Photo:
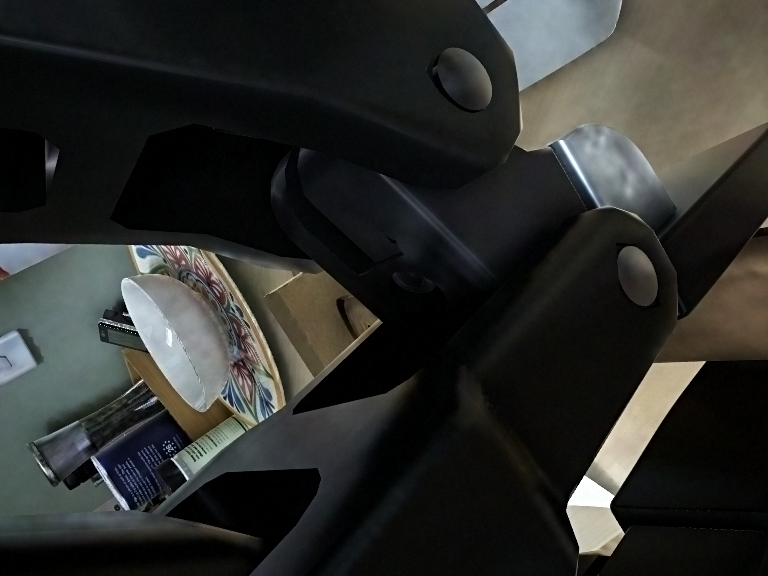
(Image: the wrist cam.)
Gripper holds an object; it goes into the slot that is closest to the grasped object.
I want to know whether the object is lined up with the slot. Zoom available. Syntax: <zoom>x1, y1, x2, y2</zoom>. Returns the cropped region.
<zoom>300, 260, 440, 400</zoom>
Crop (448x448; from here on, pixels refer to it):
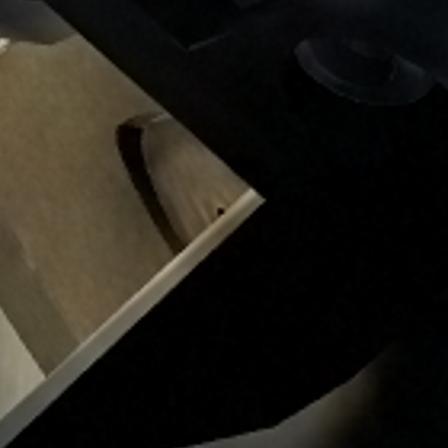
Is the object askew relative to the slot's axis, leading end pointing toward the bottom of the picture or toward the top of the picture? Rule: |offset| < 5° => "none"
none
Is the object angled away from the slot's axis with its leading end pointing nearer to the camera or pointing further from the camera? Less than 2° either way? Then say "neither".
further
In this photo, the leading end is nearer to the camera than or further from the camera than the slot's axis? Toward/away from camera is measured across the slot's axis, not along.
nearer
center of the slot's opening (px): (210, 216)
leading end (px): (208, 209)
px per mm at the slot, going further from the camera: 7.0
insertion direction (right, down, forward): [-0.50, 0.18, 0.85]
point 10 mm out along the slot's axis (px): (249, 205)
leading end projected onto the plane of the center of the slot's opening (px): (198, 212)
